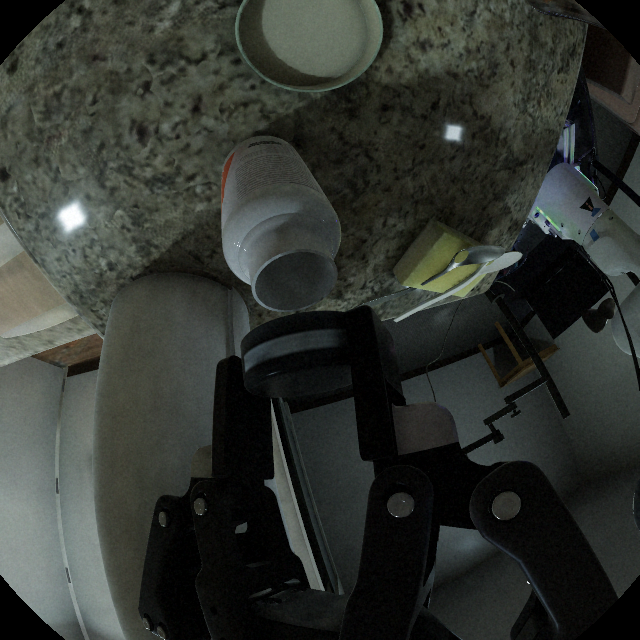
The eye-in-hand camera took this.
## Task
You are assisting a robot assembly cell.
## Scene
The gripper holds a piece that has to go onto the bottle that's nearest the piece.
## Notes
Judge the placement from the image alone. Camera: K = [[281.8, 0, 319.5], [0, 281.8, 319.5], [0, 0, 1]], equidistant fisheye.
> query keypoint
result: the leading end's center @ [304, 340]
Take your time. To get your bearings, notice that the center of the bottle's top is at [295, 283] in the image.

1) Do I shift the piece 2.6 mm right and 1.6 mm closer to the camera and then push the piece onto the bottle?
No. Tilt the piece's back end 6.4° right and 9.9° closer to the camera, pivoting on its leading end. Then make that move, and push it straight on.
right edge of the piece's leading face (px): [366, 327]
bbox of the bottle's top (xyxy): [251, 249, 337, 312]
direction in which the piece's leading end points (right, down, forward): [-0.18, -0.89, 0.41]
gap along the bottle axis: 22.6 mm
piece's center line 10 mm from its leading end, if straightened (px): [312, 367]
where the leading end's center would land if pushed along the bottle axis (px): [289, 288]
